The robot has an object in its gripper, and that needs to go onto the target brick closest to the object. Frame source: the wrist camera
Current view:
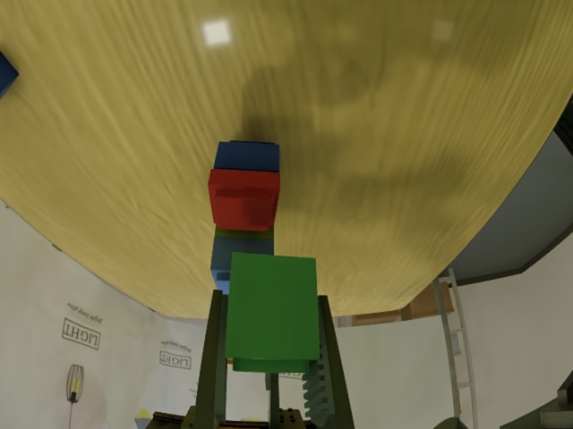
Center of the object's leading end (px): (269, 269)
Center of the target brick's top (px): (242, 215)
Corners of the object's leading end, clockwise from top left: (232, 251), (316, 257), (298, 283), (232, 279)
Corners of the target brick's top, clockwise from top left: (211, 196), (274, 200), (269, 232), (216, 229)
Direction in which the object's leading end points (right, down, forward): [0.00, -0.84, 0.54]
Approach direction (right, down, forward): [-0.01, -0.83, 0.56]
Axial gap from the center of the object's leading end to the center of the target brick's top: 26.1 mm
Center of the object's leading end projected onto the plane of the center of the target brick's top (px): (270, 219)
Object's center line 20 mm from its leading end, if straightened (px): (269, 315)
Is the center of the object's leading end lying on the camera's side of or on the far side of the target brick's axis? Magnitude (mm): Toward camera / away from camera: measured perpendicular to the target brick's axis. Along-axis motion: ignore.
1.4 mm to the far side
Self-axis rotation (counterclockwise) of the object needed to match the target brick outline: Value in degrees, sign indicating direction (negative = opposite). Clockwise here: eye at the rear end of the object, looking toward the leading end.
3
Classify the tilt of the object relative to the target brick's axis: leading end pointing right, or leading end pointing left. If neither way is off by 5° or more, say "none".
none
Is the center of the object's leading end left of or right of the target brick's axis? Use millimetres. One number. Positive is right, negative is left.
13.2
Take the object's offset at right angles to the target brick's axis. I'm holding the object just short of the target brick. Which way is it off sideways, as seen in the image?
Right.
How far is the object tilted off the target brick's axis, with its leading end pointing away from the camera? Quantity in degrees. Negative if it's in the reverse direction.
-2
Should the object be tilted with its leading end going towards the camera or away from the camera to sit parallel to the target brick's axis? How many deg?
2° away
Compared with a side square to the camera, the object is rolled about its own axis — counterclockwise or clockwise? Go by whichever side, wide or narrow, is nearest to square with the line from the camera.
Clockwise
